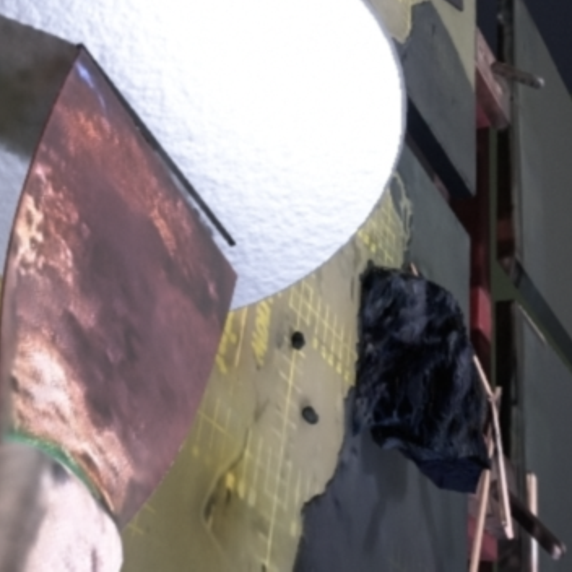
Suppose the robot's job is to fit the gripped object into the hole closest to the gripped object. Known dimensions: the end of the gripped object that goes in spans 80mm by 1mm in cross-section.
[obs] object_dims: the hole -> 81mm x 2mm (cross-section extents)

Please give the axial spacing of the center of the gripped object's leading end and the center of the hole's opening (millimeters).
7.0 mm
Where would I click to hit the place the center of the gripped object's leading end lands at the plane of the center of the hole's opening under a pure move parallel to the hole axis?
(161, 153)
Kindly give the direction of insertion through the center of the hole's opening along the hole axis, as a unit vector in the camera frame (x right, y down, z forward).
[-0.01, -0.59, 0.81]
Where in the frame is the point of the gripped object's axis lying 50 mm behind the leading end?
(121, 289)
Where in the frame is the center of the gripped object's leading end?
(163, 168)
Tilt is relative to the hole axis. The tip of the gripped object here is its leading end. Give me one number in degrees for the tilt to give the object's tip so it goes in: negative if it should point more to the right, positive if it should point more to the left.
+15°
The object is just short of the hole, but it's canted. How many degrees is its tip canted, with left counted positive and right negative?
-15°
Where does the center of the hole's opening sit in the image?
(162, 153)
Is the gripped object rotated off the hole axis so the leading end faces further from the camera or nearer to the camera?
further
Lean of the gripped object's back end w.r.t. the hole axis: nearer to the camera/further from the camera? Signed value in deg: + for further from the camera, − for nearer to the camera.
-4
